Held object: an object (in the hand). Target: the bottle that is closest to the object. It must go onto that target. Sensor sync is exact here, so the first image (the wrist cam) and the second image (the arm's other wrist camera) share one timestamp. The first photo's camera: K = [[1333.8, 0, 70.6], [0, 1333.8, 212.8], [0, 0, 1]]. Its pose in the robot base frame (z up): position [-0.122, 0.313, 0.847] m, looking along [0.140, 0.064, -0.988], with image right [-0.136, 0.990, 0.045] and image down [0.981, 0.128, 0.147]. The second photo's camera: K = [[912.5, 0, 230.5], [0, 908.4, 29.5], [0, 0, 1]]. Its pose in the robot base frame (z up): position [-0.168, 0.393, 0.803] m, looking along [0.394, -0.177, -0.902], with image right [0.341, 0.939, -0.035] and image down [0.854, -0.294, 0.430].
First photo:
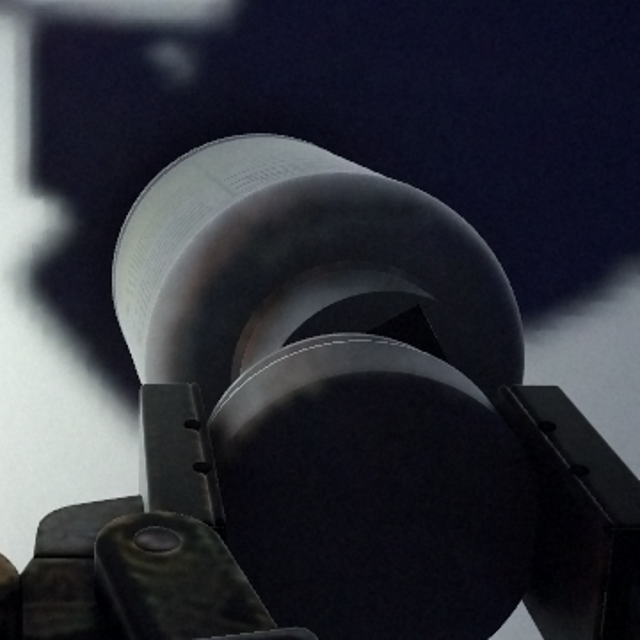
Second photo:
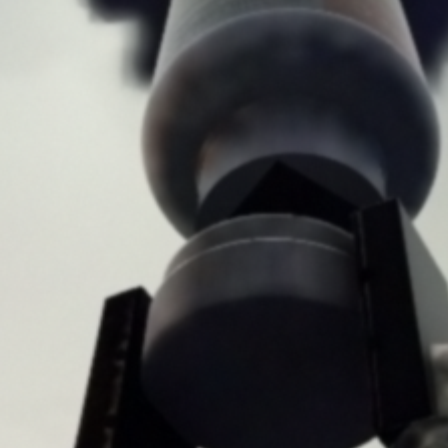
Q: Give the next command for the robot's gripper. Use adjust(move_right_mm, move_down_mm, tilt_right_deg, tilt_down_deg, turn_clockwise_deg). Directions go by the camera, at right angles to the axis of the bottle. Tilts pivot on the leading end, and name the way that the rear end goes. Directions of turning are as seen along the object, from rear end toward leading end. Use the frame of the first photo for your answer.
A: adjust(6.3, -5.7, 3, -6, 0)
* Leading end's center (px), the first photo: (342, 470)
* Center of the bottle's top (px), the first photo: (382, 412)
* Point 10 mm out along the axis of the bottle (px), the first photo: (404, 437)
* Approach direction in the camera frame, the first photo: [-0.04, -0.15, 0.99]
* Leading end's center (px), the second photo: (274, 296)
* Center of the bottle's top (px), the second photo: (293, 235)
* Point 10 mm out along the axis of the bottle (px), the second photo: (294, 276)
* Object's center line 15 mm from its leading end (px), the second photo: (274, 376)
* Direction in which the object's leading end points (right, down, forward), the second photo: [0.04, -0.54, 0.84]
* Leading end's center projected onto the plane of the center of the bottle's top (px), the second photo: (274, 273)
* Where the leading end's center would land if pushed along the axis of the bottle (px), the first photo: (332, 456)

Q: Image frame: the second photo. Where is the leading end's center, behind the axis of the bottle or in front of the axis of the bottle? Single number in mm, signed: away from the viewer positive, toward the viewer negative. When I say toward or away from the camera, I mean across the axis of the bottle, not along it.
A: 7.8
